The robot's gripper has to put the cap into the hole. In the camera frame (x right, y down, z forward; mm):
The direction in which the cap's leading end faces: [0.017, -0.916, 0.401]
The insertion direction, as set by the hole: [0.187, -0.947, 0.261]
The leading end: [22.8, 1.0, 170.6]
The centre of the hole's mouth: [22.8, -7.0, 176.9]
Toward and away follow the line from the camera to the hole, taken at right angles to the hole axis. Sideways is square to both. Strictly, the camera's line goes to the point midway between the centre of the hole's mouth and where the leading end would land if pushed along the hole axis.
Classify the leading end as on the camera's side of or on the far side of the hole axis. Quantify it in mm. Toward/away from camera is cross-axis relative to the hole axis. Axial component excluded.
Camera's side, 4 mm
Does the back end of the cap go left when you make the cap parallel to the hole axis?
Yes
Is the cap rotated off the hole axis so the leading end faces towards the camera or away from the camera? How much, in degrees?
Away, 8 degrees
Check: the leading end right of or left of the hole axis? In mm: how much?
Right, 2 mm
